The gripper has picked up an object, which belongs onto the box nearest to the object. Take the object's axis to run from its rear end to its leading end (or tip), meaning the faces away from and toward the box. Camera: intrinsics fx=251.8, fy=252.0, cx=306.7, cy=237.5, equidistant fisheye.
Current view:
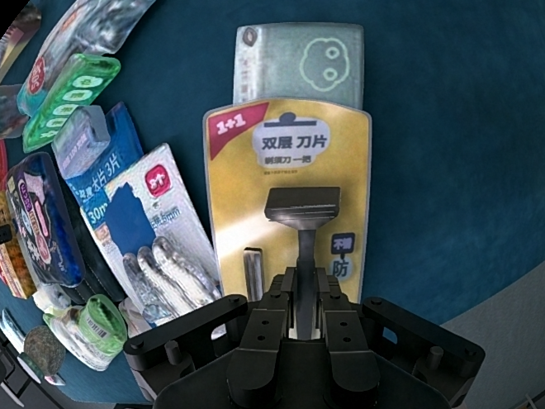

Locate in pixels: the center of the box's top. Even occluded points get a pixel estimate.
(292, 242)
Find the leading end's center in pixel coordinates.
(289, 256)
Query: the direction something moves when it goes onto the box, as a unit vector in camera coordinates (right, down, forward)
[-0.01, -0.38, 0.92]
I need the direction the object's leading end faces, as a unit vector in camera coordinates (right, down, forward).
[0.00, -0.38, 0.93]
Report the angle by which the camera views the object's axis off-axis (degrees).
26°
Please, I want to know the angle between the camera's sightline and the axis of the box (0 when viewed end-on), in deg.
24°
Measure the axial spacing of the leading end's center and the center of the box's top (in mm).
3.5 mm
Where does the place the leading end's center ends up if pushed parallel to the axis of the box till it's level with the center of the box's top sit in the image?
(290, 253)
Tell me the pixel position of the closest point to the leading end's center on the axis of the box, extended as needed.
(292, 244)
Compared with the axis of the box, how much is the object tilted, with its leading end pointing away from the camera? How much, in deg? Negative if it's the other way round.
0
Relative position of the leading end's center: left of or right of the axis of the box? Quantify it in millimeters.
left, 0.8 mm
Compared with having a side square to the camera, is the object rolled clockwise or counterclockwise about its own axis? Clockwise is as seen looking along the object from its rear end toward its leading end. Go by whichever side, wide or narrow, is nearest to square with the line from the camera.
counterclockwise
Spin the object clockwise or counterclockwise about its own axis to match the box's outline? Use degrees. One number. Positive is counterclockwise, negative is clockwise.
-2
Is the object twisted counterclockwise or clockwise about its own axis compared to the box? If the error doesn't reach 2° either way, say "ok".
ok
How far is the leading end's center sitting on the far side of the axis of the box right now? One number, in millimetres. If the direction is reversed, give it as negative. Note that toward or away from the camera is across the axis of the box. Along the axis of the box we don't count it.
8.4
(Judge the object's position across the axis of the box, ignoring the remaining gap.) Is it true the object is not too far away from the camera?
No
